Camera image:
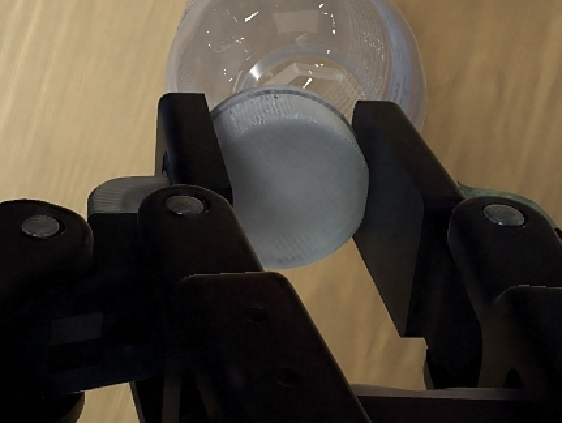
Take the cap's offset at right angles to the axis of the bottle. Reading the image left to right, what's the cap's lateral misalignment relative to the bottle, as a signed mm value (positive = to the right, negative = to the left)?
-10.0 mm
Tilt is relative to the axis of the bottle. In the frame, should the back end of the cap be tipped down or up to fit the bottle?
up
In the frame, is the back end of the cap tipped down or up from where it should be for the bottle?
down
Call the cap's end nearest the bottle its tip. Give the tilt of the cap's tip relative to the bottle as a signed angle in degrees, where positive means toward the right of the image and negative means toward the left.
-6°
